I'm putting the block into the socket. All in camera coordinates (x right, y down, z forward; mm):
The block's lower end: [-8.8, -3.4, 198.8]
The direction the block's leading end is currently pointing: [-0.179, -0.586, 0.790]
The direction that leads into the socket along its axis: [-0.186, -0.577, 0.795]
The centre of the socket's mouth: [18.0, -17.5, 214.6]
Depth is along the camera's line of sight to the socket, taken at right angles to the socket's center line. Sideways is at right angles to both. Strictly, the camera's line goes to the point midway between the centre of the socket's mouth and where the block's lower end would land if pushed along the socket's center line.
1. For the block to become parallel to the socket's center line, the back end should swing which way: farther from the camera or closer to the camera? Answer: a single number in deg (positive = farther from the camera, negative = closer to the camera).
0
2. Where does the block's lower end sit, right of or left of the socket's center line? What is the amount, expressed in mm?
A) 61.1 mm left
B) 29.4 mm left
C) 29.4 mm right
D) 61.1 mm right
B
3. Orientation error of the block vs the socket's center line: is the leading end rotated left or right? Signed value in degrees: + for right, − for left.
1
